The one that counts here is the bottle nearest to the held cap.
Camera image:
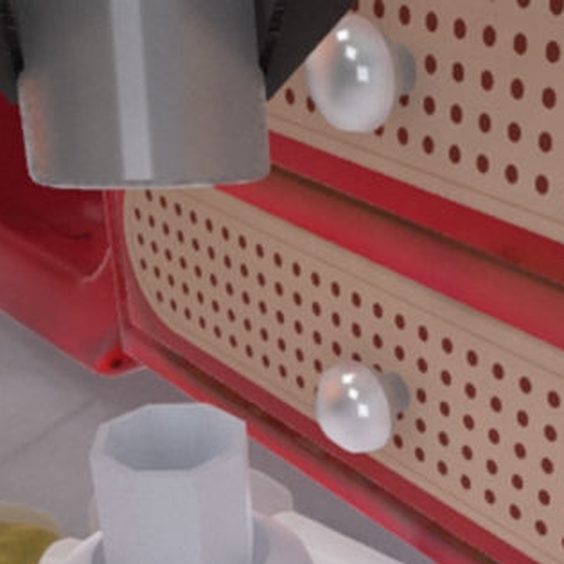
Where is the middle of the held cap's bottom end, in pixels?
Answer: (154, 180)
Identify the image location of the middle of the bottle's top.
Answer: (170, 438)
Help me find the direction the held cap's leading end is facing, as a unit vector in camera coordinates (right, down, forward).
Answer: [0.00, 0.95, 0.30]
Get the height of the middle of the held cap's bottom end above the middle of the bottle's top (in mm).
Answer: 36.2 mm
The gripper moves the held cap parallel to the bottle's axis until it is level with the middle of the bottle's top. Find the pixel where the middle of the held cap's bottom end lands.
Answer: (183, 461)
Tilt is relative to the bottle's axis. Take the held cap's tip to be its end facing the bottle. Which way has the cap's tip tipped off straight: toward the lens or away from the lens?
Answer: Toward the lens, by 13°.
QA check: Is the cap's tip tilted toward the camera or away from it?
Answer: The tip is tilted 13° toward the camera.
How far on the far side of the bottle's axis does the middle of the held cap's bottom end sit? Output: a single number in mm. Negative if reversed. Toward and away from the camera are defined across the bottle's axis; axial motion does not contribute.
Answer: -6.3
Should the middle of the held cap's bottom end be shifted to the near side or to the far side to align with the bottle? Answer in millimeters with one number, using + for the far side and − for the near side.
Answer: 6.3
